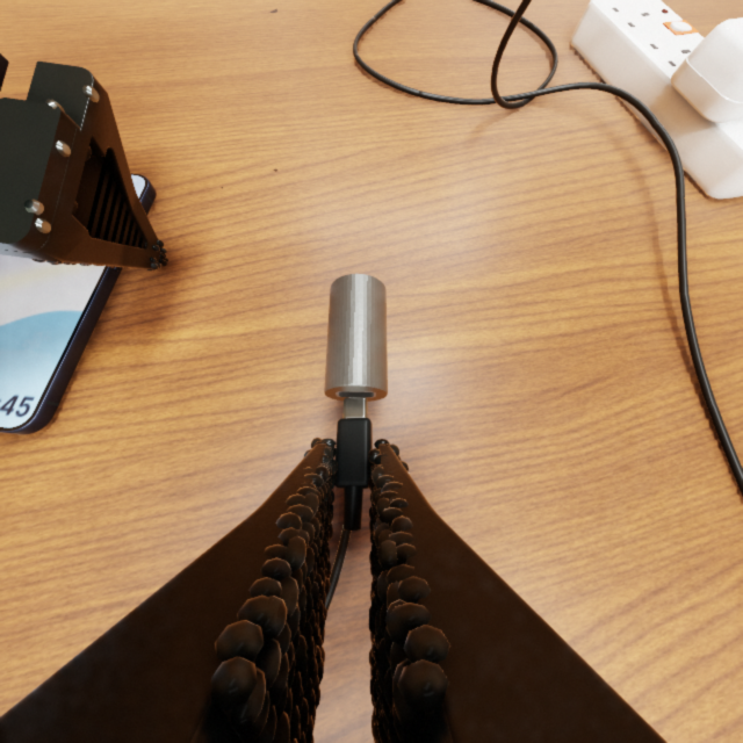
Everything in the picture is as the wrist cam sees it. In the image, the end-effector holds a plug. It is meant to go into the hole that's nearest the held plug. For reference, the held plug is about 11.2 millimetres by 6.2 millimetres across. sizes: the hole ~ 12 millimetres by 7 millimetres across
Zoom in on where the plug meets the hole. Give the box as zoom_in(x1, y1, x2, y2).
zoom_in(250, 370, 440, 560)
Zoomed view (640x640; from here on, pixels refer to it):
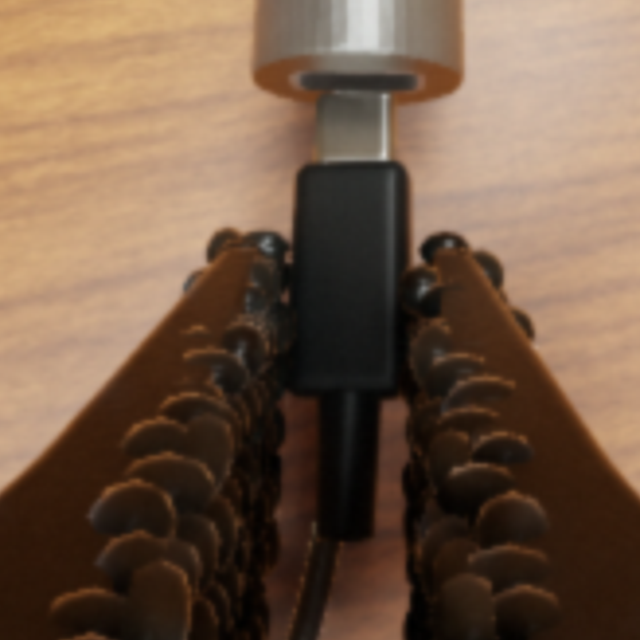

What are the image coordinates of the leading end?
(356, 92)

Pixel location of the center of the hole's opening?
(357, 82)

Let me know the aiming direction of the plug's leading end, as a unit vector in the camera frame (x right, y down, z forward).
[0.00, -0.91, 0.41]

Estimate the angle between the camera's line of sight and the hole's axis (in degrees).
75.0

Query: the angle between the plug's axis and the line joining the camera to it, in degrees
70.7

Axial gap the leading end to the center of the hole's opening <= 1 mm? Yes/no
Yes

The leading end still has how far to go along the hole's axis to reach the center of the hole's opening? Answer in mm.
1 mm

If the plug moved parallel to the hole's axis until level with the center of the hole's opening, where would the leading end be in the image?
(356, 87)

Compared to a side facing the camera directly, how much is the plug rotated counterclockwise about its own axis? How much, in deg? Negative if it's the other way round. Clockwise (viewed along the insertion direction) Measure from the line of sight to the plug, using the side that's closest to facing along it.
+11.4

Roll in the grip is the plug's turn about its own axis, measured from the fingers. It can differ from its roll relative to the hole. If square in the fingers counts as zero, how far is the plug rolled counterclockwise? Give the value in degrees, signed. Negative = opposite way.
+9.8

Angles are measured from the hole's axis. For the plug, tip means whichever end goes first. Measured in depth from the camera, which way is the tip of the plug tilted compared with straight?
Away from the camera

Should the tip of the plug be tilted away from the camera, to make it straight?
No

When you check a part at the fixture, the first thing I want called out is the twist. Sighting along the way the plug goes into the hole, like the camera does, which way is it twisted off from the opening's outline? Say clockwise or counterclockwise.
counterclockwise

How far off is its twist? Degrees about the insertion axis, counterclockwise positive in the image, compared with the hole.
+9.4

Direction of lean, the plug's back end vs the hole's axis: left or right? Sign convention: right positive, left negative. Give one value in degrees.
-0.1
